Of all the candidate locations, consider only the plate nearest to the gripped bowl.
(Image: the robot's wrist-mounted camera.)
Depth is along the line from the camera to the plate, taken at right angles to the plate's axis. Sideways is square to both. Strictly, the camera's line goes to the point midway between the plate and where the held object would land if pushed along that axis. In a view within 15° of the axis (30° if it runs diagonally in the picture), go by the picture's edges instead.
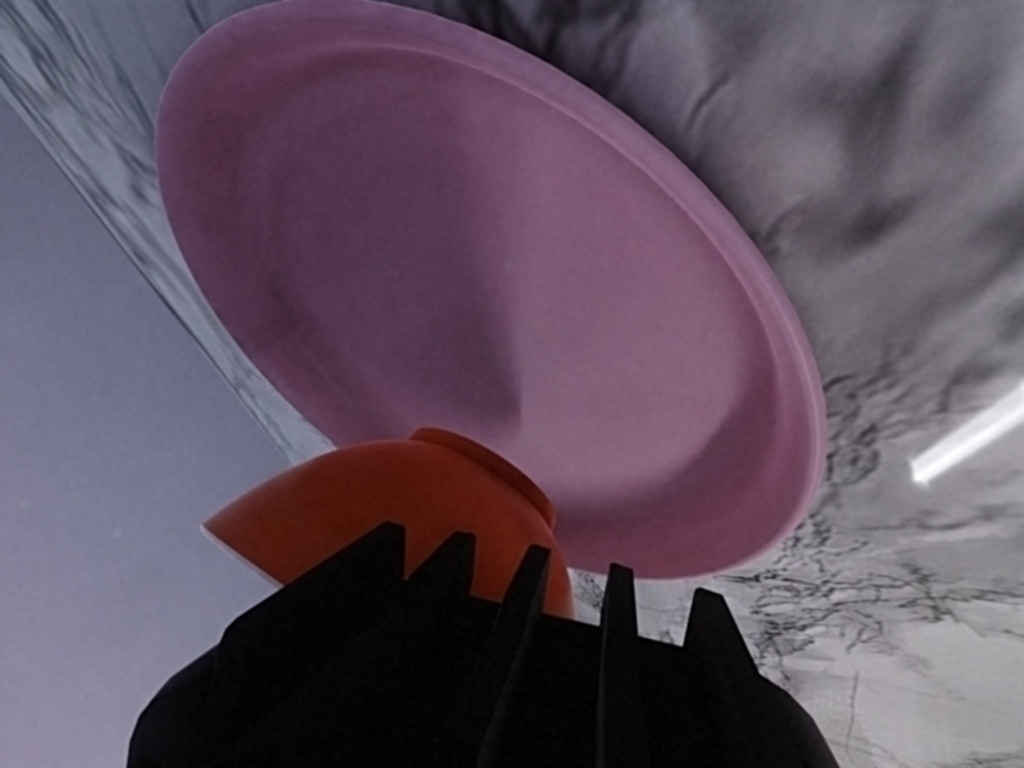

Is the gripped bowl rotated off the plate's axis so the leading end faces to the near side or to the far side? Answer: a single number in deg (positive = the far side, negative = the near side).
-3.2

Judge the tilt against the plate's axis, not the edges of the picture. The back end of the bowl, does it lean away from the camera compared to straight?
Yes

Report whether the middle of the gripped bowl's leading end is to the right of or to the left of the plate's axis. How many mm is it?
Right, 23.7 mm

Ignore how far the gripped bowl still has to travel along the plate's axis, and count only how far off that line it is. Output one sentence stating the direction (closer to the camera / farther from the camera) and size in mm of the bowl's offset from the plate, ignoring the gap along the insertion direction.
The bowl is 22.6 mm farther from the camera.

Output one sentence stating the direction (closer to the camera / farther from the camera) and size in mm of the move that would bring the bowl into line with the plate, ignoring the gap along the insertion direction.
Move it 22.6 mm closer to the camera.

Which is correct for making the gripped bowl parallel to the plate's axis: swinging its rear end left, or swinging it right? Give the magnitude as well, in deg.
Right, 1.2°
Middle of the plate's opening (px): (441, 412)
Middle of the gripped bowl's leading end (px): (479, 482)
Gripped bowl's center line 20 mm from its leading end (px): (449, 531)
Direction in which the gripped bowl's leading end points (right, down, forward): [0.47, -0.71, 0.53]
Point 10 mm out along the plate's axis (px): (423, 435)
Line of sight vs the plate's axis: 63.2°
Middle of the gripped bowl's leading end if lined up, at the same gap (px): (434, 420)
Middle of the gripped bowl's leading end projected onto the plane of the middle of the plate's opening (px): (484, 473)
